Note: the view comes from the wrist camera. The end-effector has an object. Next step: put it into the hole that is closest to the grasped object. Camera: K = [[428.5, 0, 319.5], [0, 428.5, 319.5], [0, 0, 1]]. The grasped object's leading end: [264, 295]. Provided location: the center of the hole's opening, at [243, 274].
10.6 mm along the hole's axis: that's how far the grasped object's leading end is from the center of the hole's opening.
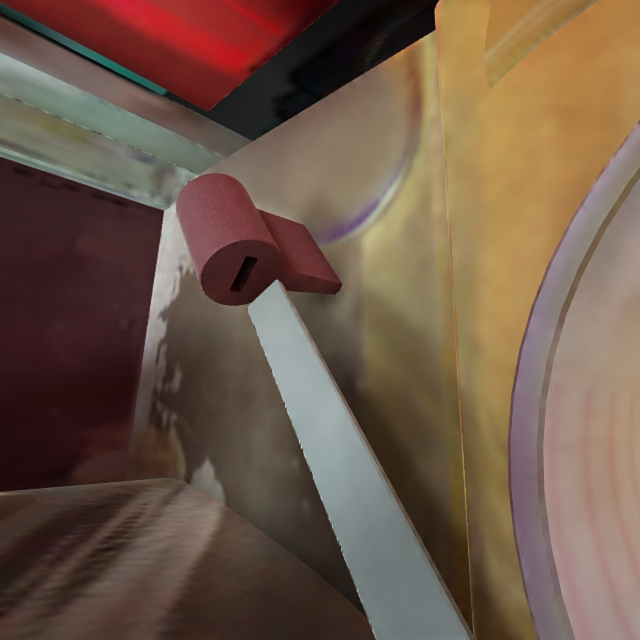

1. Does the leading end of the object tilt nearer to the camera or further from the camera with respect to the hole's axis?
Further
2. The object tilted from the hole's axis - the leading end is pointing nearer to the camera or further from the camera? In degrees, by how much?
Further, 11°
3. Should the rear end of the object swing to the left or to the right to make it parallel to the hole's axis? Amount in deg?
0°
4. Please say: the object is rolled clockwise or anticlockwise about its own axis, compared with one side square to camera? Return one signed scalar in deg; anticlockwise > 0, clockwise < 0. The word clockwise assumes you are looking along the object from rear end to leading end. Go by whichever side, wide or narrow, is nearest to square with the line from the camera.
+23
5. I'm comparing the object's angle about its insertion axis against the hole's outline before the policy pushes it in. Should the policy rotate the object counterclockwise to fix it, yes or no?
Yes.
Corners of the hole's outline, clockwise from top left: [246, 255], [258, 258], [240, 292], [229, 290]
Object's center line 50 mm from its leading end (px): [330, 439]
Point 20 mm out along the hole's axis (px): [265, 324]
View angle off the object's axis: 36°
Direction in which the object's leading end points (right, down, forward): [-0.34, -0.57, 0.75]
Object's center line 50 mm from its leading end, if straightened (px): [341, 461]
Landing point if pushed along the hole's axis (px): [252, 270]
